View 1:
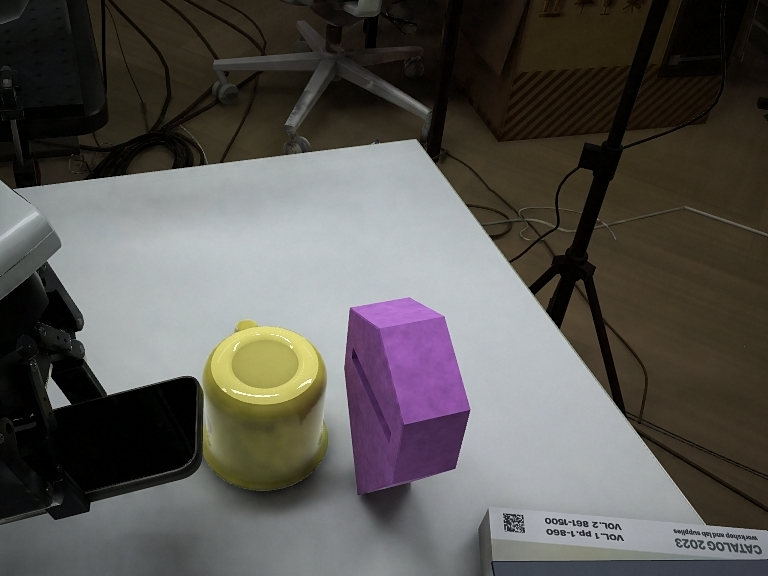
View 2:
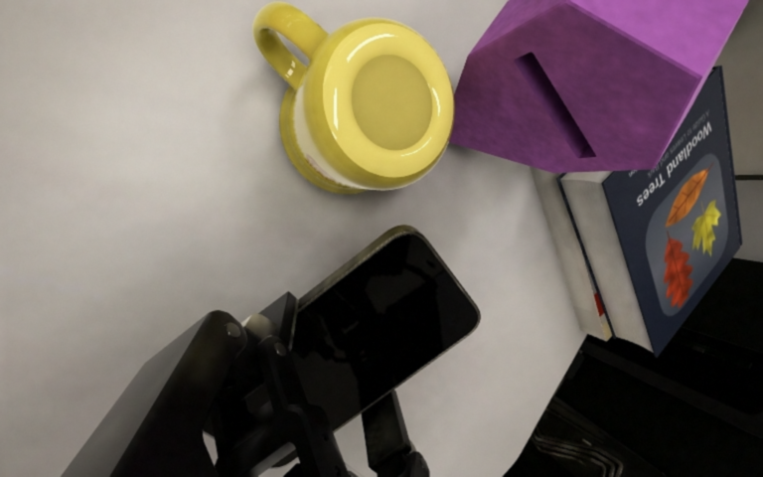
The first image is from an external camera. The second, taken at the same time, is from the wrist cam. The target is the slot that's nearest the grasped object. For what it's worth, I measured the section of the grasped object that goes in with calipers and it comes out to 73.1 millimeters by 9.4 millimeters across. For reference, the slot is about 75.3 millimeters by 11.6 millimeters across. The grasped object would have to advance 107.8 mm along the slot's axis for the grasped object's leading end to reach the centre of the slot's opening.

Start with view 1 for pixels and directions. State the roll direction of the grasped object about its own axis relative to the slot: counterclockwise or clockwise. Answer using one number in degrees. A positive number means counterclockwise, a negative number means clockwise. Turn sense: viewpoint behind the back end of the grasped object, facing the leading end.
2

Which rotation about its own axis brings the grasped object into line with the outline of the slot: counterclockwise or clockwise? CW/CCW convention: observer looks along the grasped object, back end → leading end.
clockwise

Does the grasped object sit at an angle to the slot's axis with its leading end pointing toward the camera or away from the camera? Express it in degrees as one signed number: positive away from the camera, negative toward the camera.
-20

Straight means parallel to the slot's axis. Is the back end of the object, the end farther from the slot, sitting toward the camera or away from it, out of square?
Away from it

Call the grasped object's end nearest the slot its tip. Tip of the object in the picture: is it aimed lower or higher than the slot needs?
higher
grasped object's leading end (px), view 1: (201, 420)
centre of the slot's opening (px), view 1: (370, 393)
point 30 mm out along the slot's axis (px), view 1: (325, 402)
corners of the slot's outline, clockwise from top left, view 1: (352, 346), (391, 432), (389, 444), (351, 358)
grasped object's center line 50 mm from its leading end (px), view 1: (121, 440)
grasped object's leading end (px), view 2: (450, 271)
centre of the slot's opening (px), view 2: (557, 111)
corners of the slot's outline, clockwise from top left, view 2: (512, 60), (532, 51), (597, 156), (577, 158)
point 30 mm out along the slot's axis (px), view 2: (529, 153)
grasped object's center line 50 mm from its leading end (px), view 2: (371, 330)
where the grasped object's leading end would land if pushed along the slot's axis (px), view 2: (561, 105)
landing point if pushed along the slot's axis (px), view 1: (369, 385)

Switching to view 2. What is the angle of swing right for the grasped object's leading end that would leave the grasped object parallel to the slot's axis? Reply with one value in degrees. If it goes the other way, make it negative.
-19

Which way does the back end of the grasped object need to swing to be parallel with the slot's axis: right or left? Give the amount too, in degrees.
right, 19°

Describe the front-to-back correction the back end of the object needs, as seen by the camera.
Leaning toward the camera

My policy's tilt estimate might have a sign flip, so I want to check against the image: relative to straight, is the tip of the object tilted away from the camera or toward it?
The tip is tilted toward the camera.
